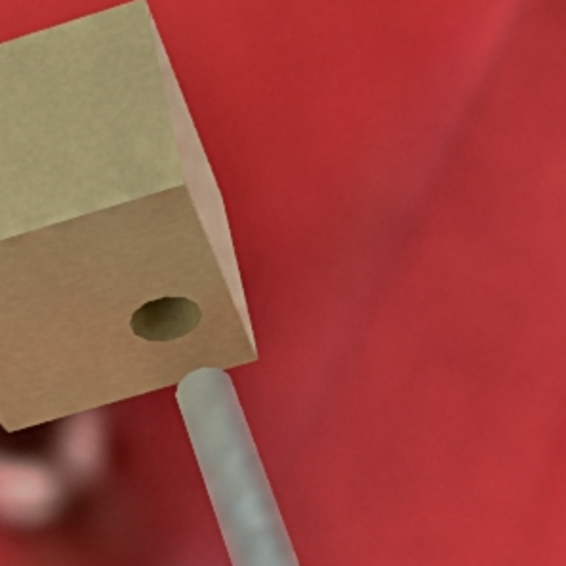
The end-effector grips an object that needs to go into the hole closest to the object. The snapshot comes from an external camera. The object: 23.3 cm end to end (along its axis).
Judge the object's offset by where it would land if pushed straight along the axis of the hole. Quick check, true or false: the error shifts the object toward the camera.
False

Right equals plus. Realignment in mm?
-2.7 mm

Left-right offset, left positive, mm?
-2.7 mm

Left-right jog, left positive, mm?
2.7 mm

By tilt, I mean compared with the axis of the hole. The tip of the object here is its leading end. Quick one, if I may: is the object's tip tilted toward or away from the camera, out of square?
Away

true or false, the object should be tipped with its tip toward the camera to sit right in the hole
true

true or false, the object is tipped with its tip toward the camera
false

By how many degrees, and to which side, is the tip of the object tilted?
5° to the left

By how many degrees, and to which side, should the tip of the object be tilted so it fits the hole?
5° to the right

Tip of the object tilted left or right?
Left
